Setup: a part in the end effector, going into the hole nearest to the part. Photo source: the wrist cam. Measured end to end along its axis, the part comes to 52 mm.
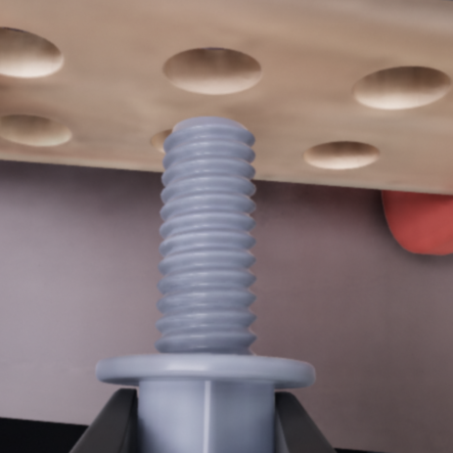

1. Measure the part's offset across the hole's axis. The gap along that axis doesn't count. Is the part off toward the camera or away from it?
away
